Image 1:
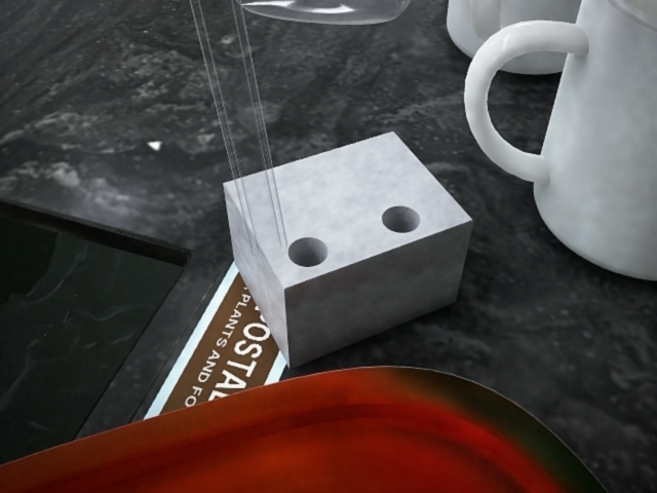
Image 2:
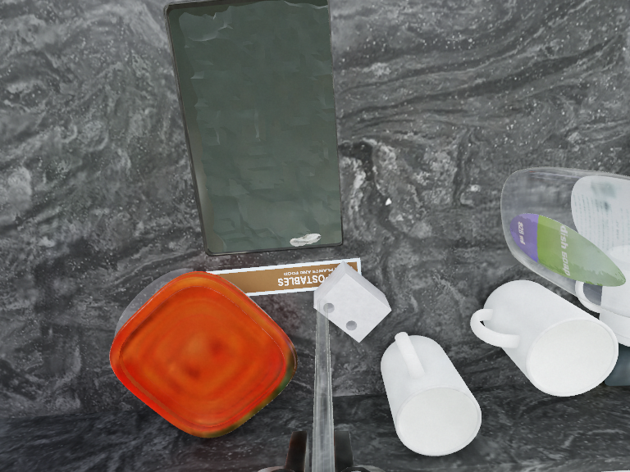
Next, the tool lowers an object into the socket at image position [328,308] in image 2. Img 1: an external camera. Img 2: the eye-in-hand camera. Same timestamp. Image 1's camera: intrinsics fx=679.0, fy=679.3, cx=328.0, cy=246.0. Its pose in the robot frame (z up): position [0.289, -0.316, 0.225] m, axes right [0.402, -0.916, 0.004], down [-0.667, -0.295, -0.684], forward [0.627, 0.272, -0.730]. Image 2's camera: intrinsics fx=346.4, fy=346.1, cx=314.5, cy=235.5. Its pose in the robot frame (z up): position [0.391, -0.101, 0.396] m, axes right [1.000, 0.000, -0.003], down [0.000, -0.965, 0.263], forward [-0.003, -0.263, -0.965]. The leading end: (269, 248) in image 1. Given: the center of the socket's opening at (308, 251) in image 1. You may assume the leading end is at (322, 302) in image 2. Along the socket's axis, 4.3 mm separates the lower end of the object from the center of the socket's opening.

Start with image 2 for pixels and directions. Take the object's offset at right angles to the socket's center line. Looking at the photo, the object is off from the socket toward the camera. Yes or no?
Yes
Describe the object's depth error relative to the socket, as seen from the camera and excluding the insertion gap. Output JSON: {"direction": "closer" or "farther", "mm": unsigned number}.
{"direction": "closer", "mm": 8.8}
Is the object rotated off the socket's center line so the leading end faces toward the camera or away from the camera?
Away
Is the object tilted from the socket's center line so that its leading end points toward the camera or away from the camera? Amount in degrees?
Away, 6°
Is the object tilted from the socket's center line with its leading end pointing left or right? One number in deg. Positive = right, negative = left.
+1
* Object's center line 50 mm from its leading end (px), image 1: (234, 89)
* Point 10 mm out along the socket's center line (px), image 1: (307, 226)
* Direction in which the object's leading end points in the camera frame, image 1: [0.09, 0.70, 0.71]
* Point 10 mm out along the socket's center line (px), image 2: (329, 312)
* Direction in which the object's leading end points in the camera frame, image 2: [0.02, -0.17, 0.99]
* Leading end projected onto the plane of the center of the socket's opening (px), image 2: (322, 300)
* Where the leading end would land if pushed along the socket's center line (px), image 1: (270, 258)
